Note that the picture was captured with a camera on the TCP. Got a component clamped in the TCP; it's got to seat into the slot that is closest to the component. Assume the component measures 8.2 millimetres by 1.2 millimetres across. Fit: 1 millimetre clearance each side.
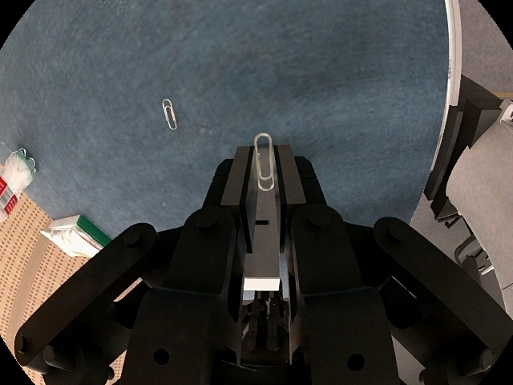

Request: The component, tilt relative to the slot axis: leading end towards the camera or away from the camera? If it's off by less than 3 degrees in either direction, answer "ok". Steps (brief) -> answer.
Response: Leading end at [266, 190]
20 mm back along its center line: [264, 152]
If it were straight, that would be at [265, 155]
The difference has a component of 4.1 px away from the camera
At about 1.45 px/mm, that's 4.1 / 1.45 = 2.8 mm
Its tail end leans asin(2.8 / 20) = 8° that way, so its leading end points towards the camera
=> Towards
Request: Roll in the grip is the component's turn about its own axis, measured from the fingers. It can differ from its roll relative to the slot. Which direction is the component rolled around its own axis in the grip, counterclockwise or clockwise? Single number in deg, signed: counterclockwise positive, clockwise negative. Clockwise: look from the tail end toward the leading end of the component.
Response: 10
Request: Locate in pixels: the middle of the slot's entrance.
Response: [259, 222]
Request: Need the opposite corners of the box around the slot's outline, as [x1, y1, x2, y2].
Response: [250, 220, 268, 224]
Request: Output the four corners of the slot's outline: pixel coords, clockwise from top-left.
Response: [251, 220], [268, 220], [268, 224], [250, 224]
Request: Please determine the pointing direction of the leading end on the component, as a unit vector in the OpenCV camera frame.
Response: [0.07, 0.78, 0.63]
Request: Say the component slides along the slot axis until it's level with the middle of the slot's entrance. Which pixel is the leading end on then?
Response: [268, 224]
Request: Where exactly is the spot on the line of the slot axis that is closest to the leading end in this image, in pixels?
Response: [256, 187]
